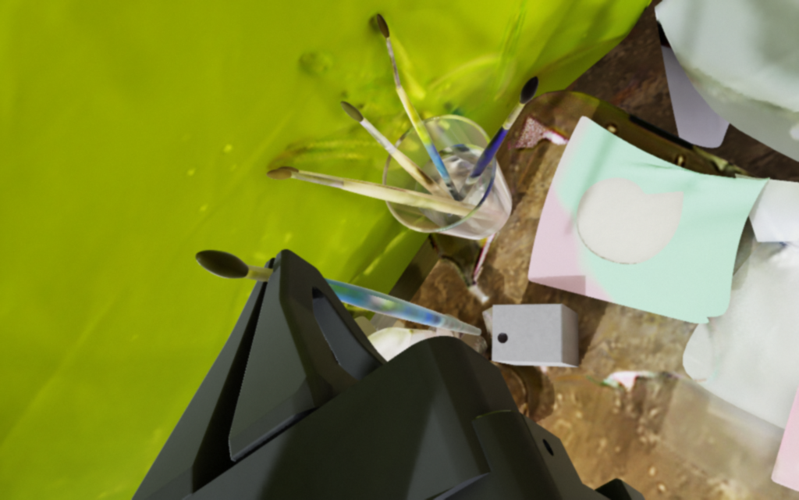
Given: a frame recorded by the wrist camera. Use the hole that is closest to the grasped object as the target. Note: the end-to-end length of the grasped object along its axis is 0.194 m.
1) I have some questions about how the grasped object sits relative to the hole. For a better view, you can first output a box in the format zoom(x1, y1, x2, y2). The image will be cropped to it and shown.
zoom(440, 280, 540, 380)
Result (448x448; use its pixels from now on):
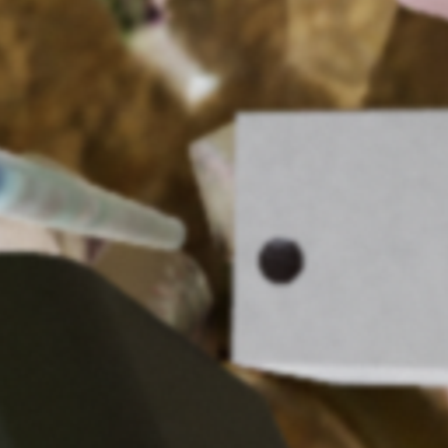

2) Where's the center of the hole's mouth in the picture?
x=280, y=260

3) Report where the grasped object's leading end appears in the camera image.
x=171, y=234

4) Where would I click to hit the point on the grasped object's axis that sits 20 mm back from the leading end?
x=110, y=217

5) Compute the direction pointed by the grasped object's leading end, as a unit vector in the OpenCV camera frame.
[0.44, 0.21, 0.87]

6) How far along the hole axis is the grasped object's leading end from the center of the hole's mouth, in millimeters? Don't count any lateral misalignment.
49.6 mm

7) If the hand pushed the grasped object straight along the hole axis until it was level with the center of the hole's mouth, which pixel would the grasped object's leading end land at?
x=302, y=273

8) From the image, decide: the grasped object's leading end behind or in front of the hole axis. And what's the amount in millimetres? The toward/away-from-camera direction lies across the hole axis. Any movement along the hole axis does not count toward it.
In front, 3.3 mm

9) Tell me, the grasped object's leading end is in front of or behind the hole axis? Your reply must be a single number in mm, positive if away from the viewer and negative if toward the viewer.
-3.3

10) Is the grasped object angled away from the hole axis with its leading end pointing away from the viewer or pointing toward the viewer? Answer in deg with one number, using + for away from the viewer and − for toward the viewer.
1

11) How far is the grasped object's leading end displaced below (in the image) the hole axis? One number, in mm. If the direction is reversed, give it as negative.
0.7

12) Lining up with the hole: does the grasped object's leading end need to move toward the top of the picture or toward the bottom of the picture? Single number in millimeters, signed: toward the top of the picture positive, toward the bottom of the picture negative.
0.7
